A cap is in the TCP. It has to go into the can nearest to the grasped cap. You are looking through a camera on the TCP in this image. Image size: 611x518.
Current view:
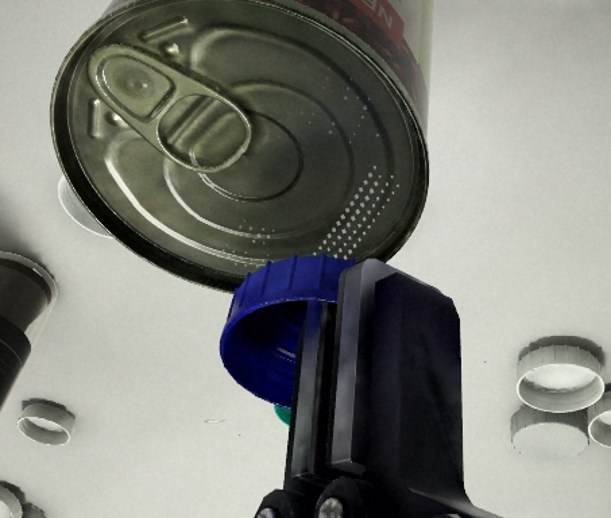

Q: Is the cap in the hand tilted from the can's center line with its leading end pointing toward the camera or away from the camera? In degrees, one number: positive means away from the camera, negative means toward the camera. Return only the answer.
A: 0
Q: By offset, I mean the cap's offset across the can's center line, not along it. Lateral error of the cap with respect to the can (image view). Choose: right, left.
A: Right
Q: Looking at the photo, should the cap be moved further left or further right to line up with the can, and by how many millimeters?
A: Further left, 23.9 mm
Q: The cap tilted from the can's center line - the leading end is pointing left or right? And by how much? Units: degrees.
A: left, 2°
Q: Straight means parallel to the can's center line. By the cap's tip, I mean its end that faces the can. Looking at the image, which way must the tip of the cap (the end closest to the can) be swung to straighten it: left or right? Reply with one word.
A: right
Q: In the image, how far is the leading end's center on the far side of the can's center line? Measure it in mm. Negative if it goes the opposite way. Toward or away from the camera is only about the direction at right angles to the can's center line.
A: +21.8
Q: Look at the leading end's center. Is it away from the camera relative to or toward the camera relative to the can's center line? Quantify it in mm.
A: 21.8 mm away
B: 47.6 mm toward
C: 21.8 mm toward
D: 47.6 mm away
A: A
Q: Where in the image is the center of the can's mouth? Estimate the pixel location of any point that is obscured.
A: (238, 173)
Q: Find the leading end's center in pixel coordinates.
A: (324, 316)
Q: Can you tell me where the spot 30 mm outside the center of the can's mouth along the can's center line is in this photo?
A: (199, 285)
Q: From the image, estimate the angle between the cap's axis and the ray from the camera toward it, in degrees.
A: 52°
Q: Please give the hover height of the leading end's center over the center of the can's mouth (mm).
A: 12.4 mm
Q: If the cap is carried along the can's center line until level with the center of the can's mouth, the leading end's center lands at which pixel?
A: (331, 273)
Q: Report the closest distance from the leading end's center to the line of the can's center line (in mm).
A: 32.4 mm
